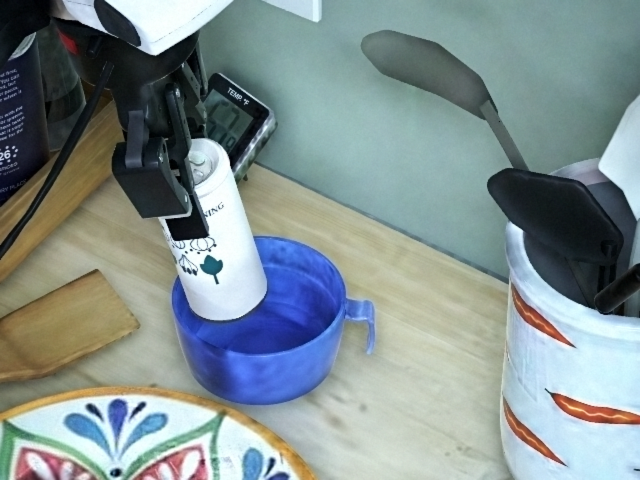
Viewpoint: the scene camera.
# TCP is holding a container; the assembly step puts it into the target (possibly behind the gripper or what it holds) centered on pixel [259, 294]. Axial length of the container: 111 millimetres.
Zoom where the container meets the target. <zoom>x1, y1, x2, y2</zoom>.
<zoom>0, 90, 390, 480</zoom>
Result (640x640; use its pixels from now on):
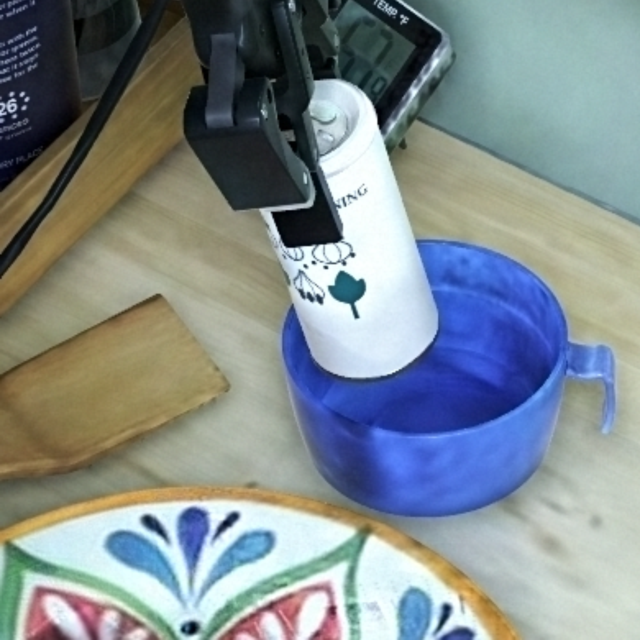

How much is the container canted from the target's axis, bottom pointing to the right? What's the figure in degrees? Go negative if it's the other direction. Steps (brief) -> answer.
Bottom at (375,334)
50 mm back along its center line: (344,241)
If it were straight, that would be at (370,235)
The difference has a component of 26.0 px to the left
At about 2.75 px/mm, that's 26.0 / 2.75 = 9.5 mm
Its rear end leans asin(9.5 / 50) = 11° that way, so its bottom points to the right
Final answer: 11

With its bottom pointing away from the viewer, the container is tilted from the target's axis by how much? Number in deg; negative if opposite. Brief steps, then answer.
Bottom at (375,334)
50 mm back along its center line: (344,241)
If it were straight, that would be at (370,235)
The difference has a component of 3.6 px toward the viewer
At about 1.86 px/mm, that's 3.6 / 1.86 = 1.9 mm
Its rear end leans asin(1.9 / 50) = 2° that way, so its bottom points away from the viewer
Final answer: 2

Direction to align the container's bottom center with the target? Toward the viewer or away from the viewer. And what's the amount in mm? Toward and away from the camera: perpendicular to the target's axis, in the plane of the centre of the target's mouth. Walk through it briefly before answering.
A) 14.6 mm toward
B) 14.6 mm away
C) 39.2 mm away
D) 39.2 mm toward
Bottom at (375,334), target at (425,335)
Gap along the axis ≈ 15.9 mm
Pushed straight in, it lands at (376,364)
Its miss has a component of 27.0 px toward the viewer
Scale that way ≈ 1.85 px/mm
Offset = 27.0 / 1.85 = 14.6 mm
Final answer: B
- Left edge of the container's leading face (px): (309,345)
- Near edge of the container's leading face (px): (377,383)
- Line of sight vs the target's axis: 46 degrees
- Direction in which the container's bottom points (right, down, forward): [0.20, 0.69, 0.70]
